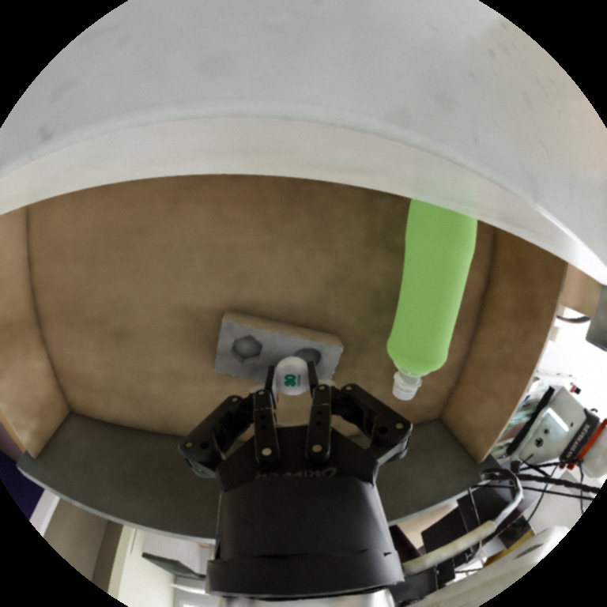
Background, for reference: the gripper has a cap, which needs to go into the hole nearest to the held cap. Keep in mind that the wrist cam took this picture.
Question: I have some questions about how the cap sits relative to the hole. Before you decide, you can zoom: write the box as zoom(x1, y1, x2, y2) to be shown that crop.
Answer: zoom(240, 330, 340, 430)
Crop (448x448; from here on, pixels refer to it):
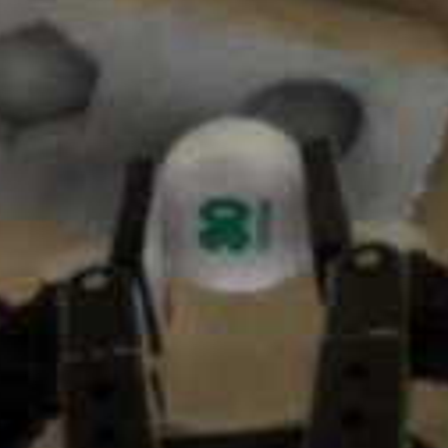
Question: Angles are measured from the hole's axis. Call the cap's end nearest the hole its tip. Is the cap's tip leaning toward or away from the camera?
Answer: It's leaning away from the camera.
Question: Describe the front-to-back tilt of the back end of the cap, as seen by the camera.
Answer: Leaning toward the camera
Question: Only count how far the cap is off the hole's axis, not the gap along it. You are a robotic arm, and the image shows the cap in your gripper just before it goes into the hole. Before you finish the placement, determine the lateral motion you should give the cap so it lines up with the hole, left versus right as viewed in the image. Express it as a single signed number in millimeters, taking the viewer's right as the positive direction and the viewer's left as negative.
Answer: +14.0 mm
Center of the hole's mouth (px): (297, 143)
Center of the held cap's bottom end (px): (235, 187)
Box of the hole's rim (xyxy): [220, 76, 372, 206]
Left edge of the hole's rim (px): (222, 162)
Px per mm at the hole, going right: 4.9
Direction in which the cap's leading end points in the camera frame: [-0.06, -0.18, 0.98]
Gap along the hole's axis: 8.7 mm
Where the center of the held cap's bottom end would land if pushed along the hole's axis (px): (230, 163)
